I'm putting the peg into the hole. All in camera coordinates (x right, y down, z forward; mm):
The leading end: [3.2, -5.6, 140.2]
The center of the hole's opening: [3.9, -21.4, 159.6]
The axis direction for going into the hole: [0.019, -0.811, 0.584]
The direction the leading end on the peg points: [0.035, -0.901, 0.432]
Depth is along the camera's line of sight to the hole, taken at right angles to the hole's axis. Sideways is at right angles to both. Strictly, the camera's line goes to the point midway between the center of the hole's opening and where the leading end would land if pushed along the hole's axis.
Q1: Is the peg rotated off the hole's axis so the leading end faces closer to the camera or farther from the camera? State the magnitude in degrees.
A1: 10° closer
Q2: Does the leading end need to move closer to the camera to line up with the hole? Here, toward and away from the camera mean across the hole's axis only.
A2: No
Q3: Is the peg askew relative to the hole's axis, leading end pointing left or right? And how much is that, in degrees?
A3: 1° right
